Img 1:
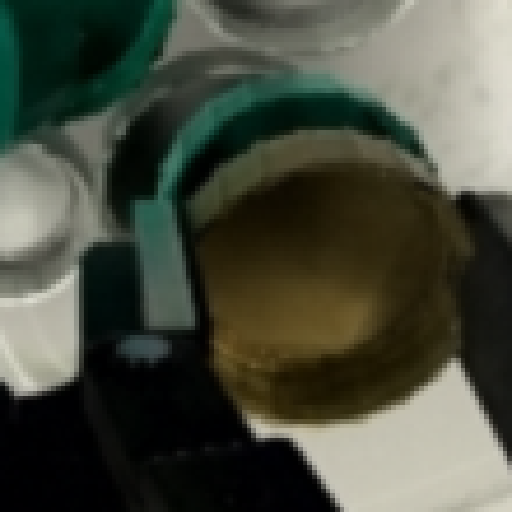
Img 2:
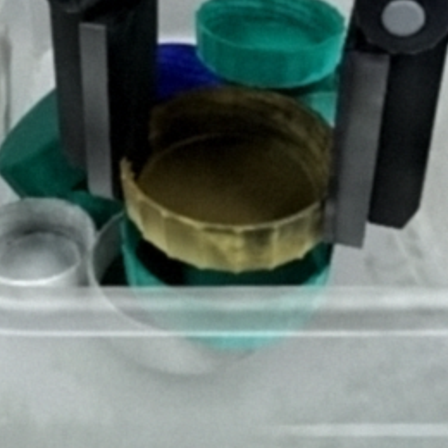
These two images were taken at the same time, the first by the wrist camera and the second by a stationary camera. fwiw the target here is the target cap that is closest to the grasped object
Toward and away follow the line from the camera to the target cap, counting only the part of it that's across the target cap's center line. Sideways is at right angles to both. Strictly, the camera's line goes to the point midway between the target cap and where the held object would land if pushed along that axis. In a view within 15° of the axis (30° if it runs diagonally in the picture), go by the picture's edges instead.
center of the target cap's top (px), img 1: [304, 231]
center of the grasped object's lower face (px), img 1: [314, 258]
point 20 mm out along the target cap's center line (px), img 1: [331, 298]
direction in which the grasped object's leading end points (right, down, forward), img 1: [-0.04, -0.37, 0.93]
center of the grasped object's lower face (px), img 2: [228, 192]
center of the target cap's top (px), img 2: [226, 226]
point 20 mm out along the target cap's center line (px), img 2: [231, 141]
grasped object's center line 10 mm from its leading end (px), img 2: [228, 152]
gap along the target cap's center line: 8 mm
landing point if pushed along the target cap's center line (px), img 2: [226, 226]
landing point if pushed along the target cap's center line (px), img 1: [304, 232]
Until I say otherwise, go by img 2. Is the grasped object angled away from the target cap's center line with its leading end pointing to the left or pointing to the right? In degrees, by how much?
right, 2 degrees
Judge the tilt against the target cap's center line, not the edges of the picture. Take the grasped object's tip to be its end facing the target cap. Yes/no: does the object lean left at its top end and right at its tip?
yes
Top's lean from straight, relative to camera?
5° toward the camera.
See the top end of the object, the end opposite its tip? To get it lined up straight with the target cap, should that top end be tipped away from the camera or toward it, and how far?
Away from the camera, 5 degrees.
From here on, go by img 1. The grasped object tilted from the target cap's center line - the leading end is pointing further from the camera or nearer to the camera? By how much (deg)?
nearer, 4 degrees
